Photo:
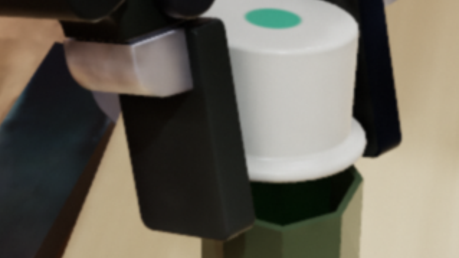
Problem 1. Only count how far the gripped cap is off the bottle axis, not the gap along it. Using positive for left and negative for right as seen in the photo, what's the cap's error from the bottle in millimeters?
+3.1 mm

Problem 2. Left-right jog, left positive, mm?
-3.1 mm

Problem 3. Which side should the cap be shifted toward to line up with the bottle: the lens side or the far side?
the lens side

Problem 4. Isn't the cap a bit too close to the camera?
No

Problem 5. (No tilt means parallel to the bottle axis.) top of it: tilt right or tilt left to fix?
left

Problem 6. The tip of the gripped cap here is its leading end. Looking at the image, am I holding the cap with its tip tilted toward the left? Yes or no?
Yes

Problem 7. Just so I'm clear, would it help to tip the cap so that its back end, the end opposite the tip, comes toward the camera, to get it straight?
Yes

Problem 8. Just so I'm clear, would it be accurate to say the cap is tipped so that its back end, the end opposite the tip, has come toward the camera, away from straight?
No
